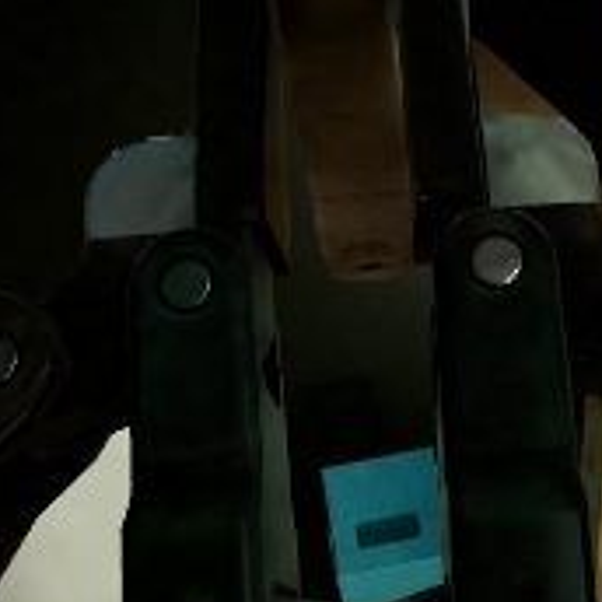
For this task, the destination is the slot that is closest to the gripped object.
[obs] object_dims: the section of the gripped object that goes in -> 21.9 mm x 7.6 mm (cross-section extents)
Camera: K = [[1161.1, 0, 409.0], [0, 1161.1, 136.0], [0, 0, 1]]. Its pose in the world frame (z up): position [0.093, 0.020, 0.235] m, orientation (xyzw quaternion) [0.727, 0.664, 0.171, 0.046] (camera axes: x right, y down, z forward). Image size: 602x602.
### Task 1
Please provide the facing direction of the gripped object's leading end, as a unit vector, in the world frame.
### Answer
[0.57, 0.12, -0.81]

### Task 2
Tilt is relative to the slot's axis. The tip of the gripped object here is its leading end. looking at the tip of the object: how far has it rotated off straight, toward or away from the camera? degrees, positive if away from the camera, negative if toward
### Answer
+24.0°

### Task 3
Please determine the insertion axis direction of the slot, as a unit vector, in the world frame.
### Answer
[0.86, 0.06, -0.51]

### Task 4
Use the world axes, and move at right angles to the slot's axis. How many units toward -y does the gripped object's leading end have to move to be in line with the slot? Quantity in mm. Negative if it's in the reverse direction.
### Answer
0

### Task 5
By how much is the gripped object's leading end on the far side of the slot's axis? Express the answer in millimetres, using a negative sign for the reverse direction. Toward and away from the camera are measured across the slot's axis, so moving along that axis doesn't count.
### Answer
-2

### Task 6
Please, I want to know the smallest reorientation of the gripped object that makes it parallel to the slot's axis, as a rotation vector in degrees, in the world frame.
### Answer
[-1, -24, -4]

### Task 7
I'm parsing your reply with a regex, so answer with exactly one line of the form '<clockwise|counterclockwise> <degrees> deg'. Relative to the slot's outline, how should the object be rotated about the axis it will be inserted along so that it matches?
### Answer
counterclockwise 7.4 deg

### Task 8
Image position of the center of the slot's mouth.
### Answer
(387, 530)

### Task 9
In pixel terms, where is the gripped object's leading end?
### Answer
(372, 267)

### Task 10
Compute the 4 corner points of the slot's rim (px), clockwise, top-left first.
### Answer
(353, 523), (416, 511), (421, 536), (358, 549)

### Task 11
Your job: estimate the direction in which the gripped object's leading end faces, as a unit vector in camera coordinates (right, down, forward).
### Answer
[0.00, 0.29, 0.96]

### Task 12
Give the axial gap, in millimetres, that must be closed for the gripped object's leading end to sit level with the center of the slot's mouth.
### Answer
Unclear at this size: roughly 143 to 191 mm. A closer look would settle it.

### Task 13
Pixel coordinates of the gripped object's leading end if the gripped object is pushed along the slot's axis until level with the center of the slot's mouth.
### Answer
(388, 534)
